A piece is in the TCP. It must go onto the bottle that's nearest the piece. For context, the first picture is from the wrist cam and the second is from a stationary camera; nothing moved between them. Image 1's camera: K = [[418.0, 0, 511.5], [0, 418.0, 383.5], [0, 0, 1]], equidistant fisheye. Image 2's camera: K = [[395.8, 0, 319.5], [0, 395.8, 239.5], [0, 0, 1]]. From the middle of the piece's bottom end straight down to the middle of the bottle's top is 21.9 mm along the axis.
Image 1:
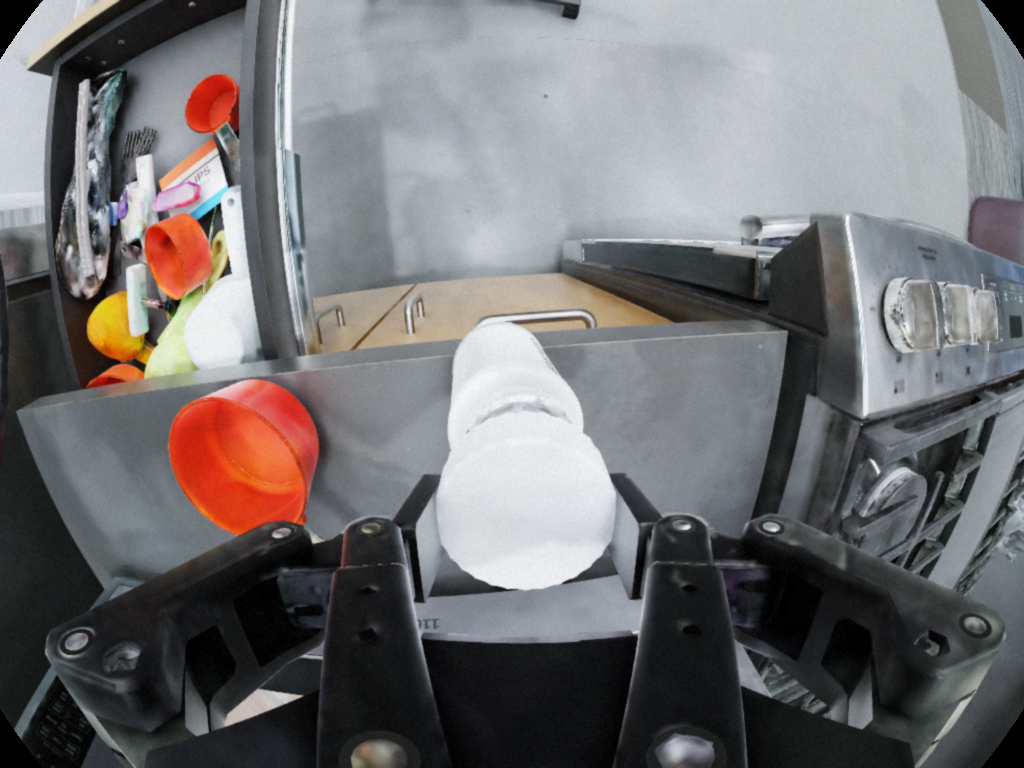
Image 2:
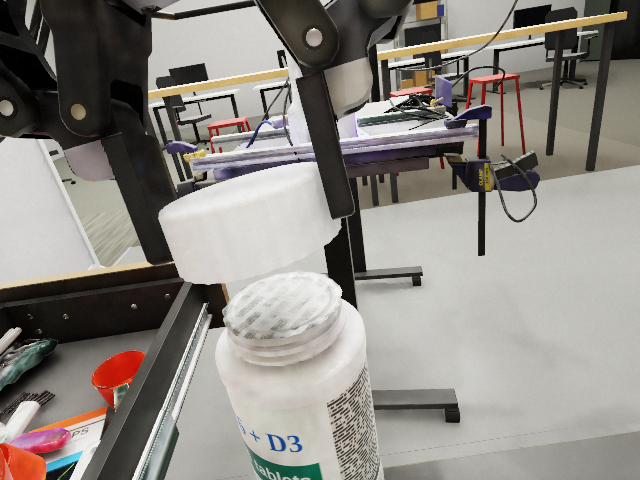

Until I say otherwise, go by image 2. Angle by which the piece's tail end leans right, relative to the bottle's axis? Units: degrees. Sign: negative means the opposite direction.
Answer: -5

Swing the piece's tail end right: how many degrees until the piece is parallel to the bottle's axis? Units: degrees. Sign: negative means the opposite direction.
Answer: 5

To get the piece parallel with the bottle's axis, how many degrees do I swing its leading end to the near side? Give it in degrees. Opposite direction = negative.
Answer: -7

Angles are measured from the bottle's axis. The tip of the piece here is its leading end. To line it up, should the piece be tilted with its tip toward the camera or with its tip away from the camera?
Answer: Tilt it 7° with its tip away from the camera.

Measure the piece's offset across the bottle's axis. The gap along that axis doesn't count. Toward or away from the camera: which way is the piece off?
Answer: Toward the camera

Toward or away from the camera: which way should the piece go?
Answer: Away from the camera
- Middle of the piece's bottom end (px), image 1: (524, 489)
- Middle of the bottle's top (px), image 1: (521, 450)
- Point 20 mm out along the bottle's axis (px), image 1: (529, 481)
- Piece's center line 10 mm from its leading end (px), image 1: (525, 506)
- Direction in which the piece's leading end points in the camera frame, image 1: [0.00, -0.25, 0.97]
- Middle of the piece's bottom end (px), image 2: (261, 244)
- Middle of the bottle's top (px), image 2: (281, 299)
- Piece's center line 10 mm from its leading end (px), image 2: (251, 214)
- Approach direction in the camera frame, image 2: [0.15, 0.90, 0.42]
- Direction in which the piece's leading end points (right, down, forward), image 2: [0.25, 0.92, 0.31]
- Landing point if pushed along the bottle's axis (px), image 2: (275, 303)
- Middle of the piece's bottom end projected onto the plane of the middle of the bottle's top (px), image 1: (516, 454)

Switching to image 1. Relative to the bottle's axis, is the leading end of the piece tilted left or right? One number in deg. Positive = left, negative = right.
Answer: -5

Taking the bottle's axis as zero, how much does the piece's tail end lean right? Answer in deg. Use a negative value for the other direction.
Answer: -5
